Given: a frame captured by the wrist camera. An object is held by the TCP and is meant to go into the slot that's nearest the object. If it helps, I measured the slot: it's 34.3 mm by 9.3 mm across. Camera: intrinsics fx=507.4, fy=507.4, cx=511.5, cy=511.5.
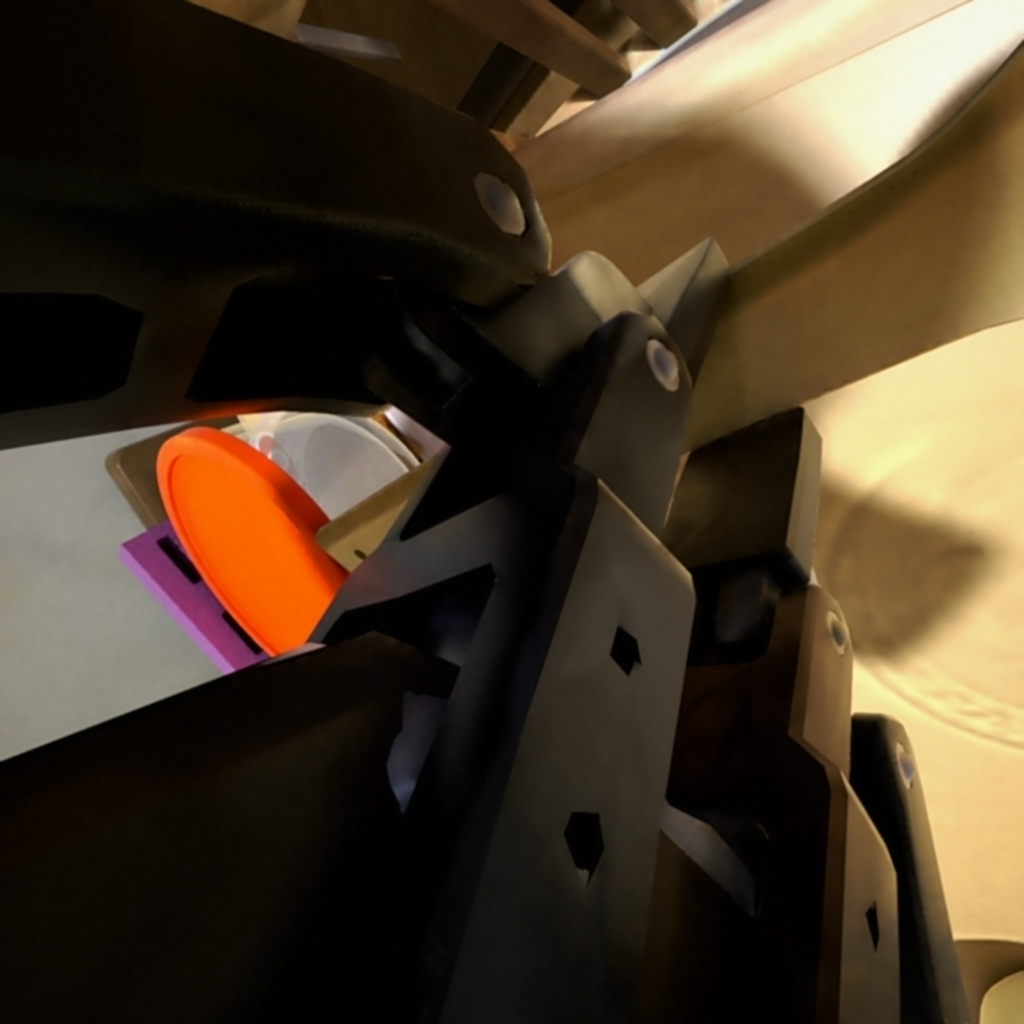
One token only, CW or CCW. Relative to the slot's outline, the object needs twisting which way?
CW
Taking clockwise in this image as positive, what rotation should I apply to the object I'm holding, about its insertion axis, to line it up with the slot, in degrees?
+12°
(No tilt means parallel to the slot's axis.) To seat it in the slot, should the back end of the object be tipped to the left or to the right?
left
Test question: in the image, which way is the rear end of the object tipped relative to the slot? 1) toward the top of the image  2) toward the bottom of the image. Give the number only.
2
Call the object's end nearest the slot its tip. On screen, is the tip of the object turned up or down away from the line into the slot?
up
